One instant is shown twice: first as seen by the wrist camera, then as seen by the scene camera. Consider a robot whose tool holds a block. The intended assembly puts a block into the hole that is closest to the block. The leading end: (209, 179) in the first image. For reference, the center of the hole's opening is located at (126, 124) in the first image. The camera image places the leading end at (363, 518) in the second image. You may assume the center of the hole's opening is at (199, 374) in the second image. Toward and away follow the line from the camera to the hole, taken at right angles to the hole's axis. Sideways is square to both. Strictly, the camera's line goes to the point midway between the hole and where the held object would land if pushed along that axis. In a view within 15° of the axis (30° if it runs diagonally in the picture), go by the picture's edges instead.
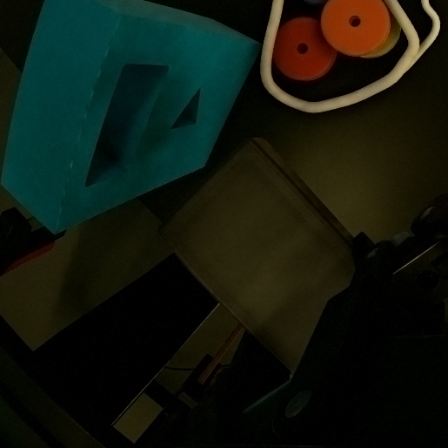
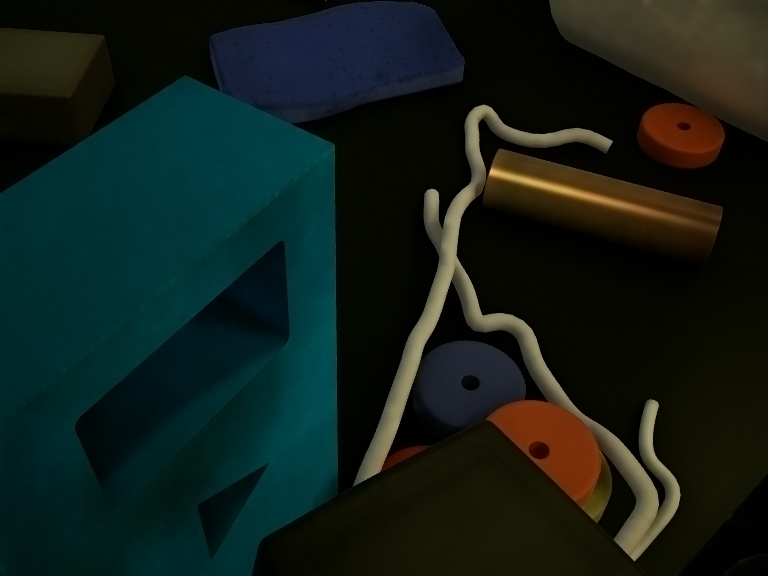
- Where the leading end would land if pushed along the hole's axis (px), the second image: (192, 406)

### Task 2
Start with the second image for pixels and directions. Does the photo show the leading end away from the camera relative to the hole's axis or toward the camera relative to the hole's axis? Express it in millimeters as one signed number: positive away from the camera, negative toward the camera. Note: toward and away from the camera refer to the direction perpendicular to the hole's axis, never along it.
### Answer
4.5

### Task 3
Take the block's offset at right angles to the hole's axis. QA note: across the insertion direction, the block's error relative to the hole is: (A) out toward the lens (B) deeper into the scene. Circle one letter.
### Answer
B

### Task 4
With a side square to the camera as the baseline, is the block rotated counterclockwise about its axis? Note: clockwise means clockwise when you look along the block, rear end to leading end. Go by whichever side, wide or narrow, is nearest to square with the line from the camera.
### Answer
No

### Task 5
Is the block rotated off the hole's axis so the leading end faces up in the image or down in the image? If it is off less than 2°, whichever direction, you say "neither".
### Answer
Up

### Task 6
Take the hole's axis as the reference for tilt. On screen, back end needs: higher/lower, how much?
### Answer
Higher, 17°
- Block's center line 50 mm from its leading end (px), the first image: (296, 275)

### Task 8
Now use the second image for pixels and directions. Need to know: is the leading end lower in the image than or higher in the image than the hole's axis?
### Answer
Lower

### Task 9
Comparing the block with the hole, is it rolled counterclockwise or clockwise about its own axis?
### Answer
Clockwise

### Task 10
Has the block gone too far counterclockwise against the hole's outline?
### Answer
No
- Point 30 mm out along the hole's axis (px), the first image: (183, 162)
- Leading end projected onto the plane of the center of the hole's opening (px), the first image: (133, 129)
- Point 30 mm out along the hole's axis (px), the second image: (328, 455)

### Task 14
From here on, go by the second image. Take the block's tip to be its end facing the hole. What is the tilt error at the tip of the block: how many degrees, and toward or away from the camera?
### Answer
7° away from the camera

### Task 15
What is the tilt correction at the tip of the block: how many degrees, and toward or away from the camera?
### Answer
7° toward the camera
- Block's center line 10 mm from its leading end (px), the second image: (399, 562)
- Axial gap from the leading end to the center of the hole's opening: 40.1 mm

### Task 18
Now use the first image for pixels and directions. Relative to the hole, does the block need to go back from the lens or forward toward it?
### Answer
Forward toward the lens, 7.3 mm.
